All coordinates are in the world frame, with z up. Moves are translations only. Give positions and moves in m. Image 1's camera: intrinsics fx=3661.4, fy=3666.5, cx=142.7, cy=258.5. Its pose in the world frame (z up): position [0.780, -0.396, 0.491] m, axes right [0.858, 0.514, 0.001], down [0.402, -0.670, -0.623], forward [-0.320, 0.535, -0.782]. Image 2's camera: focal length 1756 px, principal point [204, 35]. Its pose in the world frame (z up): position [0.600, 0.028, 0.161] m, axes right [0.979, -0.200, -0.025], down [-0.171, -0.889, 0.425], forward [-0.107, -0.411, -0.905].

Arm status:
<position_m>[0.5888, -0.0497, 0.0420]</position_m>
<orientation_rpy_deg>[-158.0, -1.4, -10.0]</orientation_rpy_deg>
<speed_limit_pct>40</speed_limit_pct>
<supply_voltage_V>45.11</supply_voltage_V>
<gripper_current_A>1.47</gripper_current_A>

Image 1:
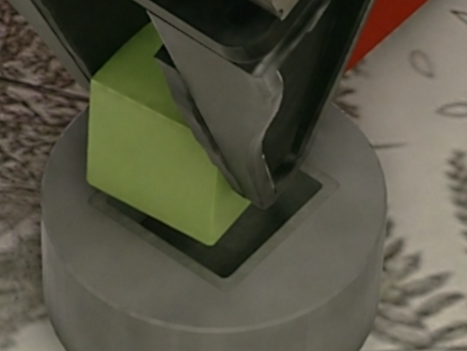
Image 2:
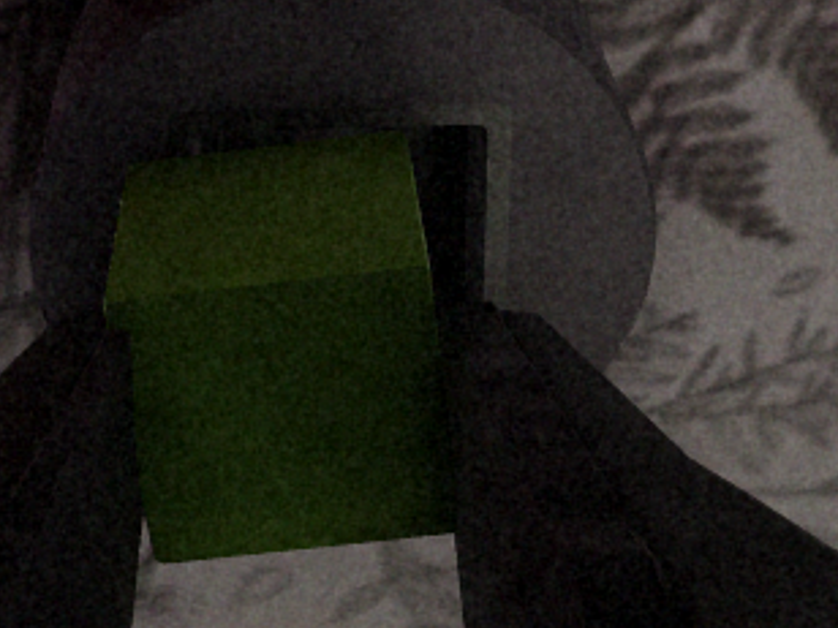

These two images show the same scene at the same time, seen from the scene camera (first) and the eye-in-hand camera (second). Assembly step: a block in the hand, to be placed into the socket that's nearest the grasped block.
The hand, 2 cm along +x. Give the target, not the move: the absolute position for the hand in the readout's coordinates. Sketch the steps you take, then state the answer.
Now at [0.5888, -0.0497, 0.0420]
Move by [0.0200, 0.0000, 0.0000]
x: 0.5888 + 0.0200 = 0.6088
y: -0.0497 + 0.0000 = -0.0497
z: 0.0420 + 0.0000 = 0.0420
So: [0.6088, -0.0497, 0.0420]
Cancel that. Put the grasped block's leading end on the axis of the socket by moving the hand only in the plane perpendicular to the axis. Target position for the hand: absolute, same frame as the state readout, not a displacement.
[0.5940, -0.0504, 0.0420]
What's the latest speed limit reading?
40%
